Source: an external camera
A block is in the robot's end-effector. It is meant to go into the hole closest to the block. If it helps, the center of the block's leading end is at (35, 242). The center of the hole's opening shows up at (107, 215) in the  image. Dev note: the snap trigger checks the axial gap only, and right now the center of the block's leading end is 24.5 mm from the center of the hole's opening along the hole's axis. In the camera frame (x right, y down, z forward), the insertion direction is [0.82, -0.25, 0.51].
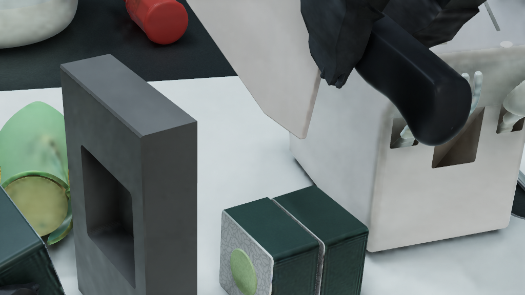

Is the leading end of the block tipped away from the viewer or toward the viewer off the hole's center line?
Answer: toward
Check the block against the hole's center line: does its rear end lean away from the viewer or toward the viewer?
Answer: away
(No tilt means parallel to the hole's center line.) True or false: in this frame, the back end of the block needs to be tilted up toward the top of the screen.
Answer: True
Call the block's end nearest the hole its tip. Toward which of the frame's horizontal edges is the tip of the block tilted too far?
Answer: Toward the top edge
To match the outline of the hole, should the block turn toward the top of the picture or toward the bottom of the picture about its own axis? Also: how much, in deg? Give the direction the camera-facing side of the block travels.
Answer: up, 9°
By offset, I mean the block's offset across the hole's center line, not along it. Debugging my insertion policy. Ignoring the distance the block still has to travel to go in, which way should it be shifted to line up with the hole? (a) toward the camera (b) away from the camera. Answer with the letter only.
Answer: a
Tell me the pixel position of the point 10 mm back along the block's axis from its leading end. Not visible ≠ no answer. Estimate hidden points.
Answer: (8, 257)
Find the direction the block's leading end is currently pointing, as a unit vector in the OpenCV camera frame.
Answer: [0.79, -0.48, 0.38]
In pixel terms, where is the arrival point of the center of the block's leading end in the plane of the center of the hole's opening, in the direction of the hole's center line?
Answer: (104, 220)
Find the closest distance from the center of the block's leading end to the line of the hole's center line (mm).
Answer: 4.9 mm
